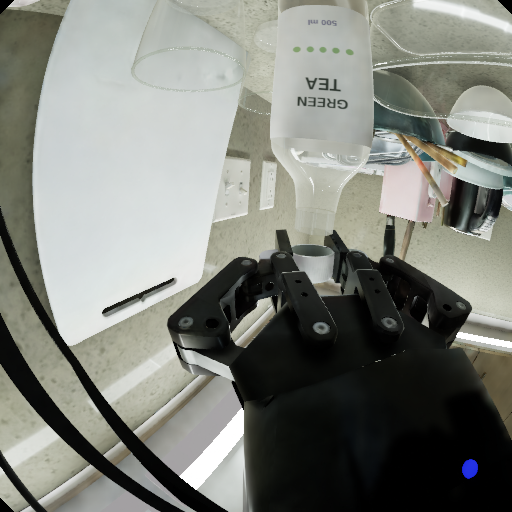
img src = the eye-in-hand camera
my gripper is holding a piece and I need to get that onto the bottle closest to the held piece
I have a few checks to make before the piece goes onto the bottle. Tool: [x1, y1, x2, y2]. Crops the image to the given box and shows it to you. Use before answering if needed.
[270, 190, 370, 290]
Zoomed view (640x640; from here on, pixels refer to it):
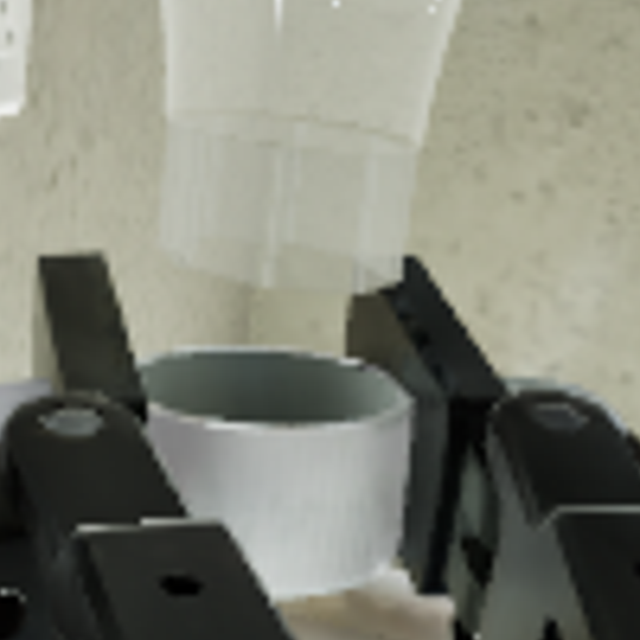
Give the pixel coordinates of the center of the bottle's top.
[277, 262]
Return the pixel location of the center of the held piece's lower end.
[262, 384]
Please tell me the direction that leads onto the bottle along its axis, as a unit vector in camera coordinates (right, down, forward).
[0.06, -0.94, -0.32]
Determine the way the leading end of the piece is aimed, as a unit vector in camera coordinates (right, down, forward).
[-0.01, -0.95, -0.31]
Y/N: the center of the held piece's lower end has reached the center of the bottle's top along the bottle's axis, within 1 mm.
no
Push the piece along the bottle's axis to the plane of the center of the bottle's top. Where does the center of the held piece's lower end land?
[276, 276]
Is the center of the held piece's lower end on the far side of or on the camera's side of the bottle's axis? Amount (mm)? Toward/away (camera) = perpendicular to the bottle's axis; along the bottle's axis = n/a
Can't tell exactly from this view: probably between 9.0 mm to the camera's side and 4.0 mm to the far side. I'd look again from closer, or from another side.
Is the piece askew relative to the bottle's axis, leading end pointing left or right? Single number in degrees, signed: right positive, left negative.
-4
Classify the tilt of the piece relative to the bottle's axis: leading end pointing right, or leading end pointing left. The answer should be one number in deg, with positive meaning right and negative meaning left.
-4
